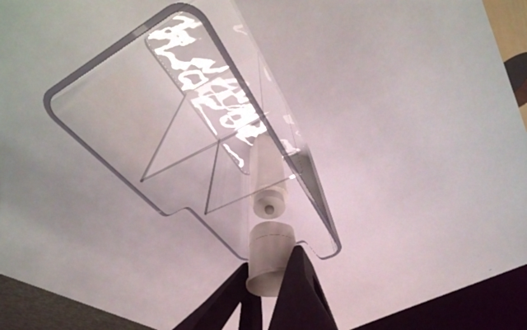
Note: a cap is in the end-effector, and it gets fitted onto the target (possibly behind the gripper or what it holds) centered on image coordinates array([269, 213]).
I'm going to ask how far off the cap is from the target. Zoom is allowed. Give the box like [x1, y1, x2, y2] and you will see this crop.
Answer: [200, 200, 330, 330]
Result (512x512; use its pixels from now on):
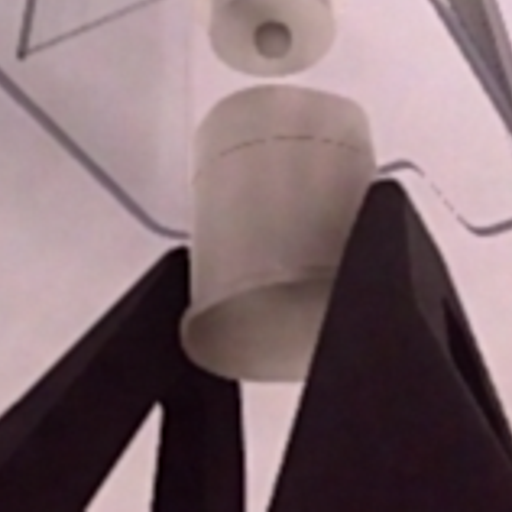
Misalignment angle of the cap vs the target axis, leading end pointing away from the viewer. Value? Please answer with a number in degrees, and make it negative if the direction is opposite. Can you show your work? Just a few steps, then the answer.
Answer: If it were straight, the cap would be seen about 51° from end-on
It's seen about 57° from end-on
Its back end leans 57 - 51 = 6° away from the viewer, so its leading end points toward the viewer
So: -6
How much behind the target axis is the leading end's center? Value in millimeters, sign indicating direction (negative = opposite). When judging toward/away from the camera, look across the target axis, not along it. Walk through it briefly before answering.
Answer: Leading end at (279, 137), target at (274, 53)
Gap along the axis ≈ 17.8 mm
Pushed straight on, it lands at (271, 39)
Its miss has a component of 13.3 px toward the viewer
Scale that way ≈ 4.77 px/mm
Offset = 13.3 / 4.77 = 2.8 mm
So: -2.8
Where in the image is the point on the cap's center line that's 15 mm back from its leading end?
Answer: (289, 243)
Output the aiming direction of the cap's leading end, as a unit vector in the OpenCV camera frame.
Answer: [-0.06, -0.67, 0.74]
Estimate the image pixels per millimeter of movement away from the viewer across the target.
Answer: 4.7
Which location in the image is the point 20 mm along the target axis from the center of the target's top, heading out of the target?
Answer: (283, 164)
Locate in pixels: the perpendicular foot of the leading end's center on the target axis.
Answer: (282, 150)
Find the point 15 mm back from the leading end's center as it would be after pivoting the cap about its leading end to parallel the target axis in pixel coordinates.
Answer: (287, 237)
